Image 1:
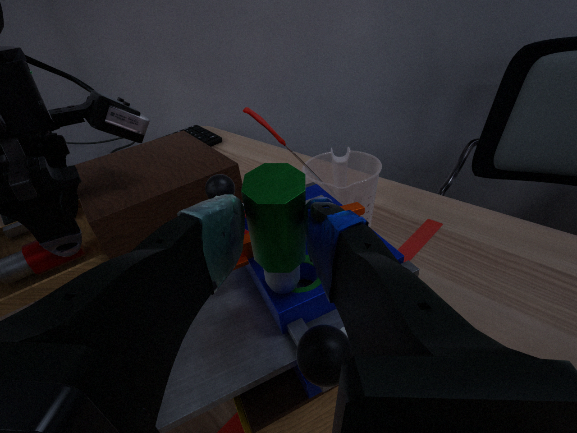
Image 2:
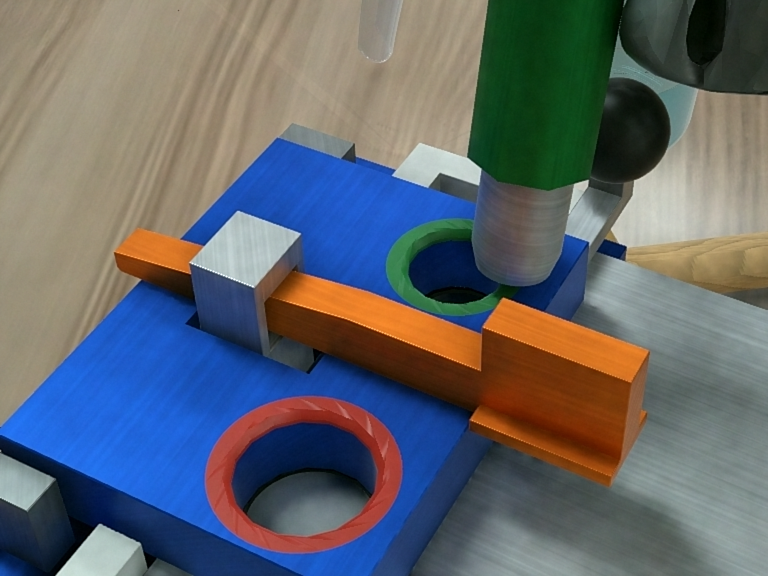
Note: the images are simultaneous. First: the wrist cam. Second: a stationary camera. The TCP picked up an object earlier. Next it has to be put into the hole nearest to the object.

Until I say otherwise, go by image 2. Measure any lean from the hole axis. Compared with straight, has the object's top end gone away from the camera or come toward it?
Away
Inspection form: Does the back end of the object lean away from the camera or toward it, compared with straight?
The back end leans 10° away from the camera.
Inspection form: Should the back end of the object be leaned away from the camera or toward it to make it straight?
The back end should be leaned 10° toward the camera.
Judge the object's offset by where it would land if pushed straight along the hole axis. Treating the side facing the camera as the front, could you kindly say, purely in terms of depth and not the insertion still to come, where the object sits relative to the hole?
In front of it
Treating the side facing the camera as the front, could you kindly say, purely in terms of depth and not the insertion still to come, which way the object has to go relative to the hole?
Toward the back
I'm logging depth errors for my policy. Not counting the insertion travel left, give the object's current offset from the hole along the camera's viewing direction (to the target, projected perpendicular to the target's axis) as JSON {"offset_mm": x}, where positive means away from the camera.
{"offset_mm": -1.8}
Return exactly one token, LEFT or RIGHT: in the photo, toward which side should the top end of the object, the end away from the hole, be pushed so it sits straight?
LEFT
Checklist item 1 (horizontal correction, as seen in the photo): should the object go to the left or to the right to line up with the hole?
Left
